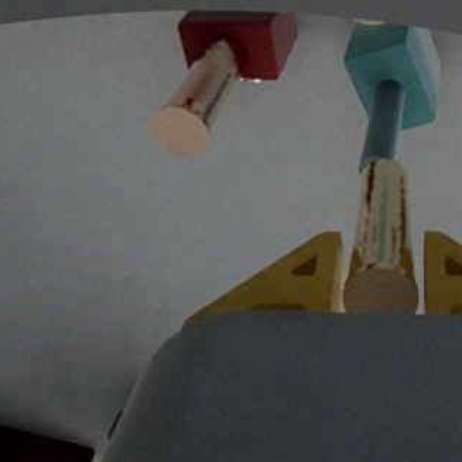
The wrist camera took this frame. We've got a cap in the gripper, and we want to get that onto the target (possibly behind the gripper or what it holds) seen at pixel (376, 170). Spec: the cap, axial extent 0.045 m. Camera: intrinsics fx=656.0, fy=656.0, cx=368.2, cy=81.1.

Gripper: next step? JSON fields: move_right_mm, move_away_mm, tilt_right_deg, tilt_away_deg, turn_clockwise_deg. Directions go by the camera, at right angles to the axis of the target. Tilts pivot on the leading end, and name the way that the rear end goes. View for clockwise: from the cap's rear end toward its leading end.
{"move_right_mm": -2.7, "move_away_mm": 0.6, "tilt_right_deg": -3, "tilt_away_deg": 11, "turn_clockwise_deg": 0}
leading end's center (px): (384, 181)
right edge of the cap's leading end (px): (409, 184)
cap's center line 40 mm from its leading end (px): (381, 283)
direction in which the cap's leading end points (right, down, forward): [0.04, -0.37, 0.93]
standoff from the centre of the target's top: 4.2 mm
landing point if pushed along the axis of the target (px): (386, 170)
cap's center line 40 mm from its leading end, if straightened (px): (364, 310)
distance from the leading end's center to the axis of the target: 2.7 mm
